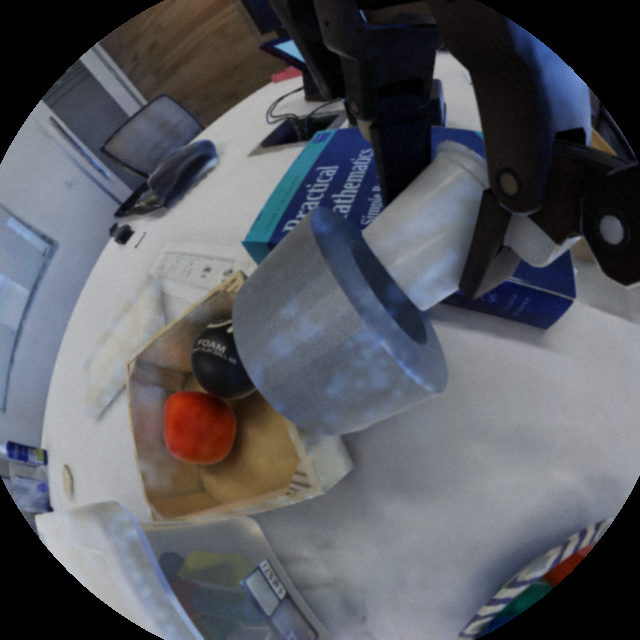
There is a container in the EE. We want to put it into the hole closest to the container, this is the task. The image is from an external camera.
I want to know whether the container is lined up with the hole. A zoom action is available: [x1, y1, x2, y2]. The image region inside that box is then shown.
[260, 160, 480, 380]
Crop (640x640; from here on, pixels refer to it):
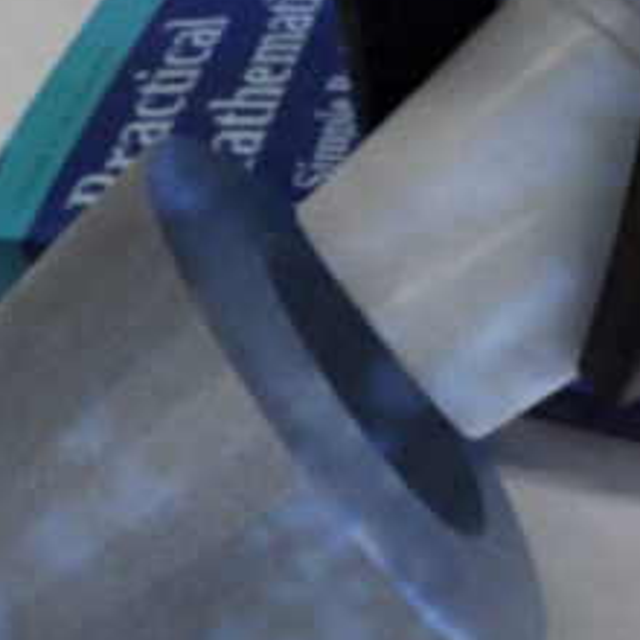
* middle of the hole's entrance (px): (386, 377)
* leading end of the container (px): (388, 323)
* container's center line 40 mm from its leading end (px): (620, 135)
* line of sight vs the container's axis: 84°
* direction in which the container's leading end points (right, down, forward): [-0.70, 0.57, 0.44]
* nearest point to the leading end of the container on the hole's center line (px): (410, 359)
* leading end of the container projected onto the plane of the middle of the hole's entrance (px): (364, 340)

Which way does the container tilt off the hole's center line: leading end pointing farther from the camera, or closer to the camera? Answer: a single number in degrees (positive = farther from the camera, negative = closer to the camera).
-4

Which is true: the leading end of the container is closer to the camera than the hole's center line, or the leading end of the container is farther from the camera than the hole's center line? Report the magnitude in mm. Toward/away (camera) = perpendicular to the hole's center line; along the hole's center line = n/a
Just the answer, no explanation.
farther, 2.6 mm
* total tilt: 4°
